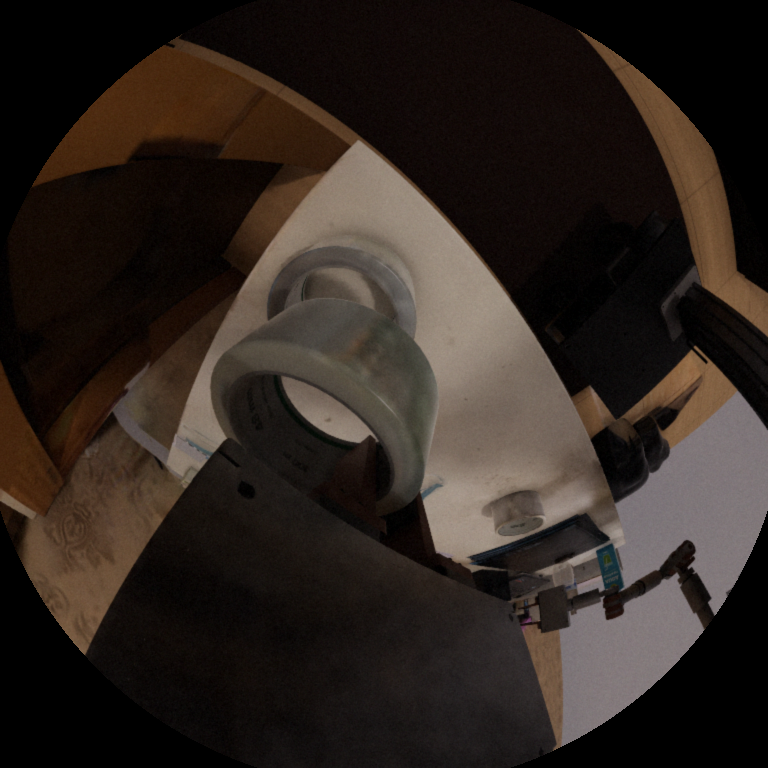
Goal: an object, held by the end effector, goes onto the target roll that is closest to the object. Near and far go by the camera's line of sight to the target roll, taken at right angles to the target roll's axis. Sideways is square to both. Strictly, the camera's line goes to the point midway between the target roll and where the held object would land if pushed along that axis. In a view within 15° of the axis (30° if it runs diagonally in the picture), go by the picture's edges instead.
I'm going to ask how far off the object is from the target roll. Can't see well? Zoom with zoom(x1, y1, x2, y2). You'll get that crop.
zoom(180, 190, 490, 500)
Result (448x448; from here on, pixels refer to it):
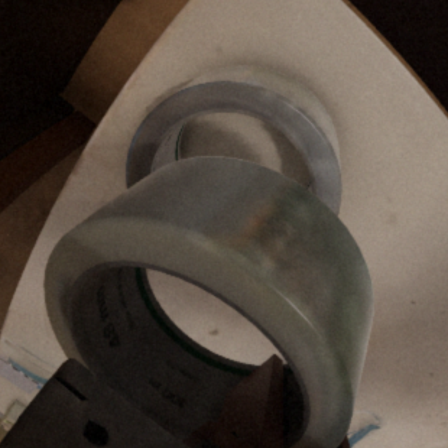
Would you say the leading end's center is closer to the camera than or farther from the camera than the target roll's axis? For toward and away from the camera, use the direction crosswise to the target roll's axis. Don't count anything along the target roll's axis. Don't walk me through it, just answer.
Farther
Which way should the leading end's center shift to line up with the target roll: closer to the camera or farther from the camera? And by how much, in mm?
11.5 mm closer
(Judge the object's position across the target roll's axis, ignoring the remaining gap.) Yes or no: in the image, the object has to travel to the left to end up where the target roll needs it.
Yes
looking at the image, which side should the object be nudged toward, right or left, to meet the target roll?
left
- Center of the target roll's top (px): [227, 193]
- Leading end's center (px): [233, 291]
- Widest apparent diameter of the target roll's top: 220 px
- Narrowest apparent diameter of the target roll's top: 195 px
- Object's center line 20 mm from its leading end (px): [211, 324]
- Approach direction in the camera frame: [0.07, -0.63, 0.78]
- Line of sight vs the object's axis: 44.3°
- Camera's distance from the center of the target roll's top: 18.7 cm
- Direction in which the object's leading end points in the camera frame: [0.27, -0.56, 0.78]
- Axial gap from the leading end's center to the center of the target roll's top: 48.7 mm
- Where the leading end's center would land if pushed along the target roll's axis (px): [252, 224]
